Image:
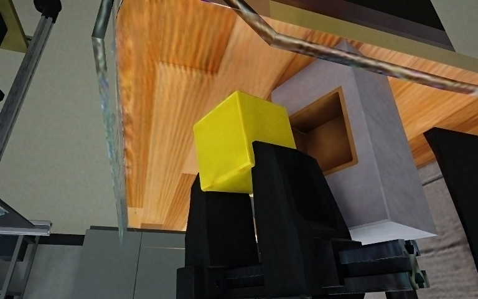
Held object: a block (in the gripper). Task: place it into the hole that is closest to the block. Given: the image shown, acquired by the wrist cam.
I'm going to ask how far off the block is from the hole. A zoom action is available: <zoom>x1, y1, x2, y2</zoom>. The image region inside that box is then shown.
<zoom>180, 30, 430, 280</zoom>
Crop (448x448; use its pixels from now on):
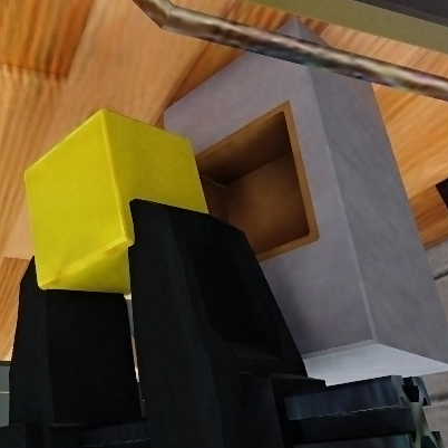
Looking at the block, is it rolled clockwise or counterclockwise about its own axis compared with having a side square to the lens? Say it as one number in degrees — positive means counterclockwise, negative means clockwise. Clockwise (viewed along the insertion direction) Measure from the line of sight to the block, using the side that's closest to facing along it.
31
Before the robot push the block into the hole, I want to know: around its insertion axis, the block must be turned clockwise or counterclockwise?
Clockwise
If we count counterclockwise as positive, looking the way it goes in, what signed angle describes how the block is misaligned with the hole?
2°
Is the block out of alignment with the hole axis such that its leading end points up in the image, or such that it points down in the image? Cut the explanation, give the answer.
up
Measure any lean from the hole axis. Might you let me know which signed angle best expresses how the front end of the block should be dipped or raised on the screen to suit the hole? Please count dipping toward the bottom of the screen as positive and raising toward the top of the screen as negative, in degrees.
+7°
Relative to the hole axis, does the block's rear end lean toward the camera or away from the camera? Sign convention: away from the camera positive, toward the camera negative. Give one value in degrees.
-7
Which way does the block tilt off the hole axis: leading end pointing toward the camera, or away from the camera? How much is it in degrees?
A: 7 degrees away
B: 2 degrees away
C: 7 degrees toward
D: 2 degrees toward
A
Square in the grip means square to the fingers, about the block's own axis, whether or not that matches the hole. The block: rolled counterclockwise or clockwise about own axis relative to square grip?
counterclockwise
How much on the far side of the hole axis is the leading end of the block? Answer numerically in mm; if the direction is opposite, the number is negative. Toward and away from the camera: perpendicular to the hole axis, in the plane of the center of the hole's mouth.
6.0
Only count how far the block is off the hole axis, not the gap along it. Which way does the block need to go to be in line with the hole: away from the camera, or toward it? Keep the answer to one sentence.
It needs to go toward the camera.
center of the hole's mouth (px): (238, 196)
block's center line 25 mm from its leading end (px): (78, 204)
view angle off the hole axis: 44 degrees
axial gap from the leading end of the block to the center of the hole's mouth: 15.3 mm
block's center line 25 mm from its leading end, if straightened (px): (76, 187)
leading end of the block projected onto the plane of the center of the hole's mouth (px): (202, 236)
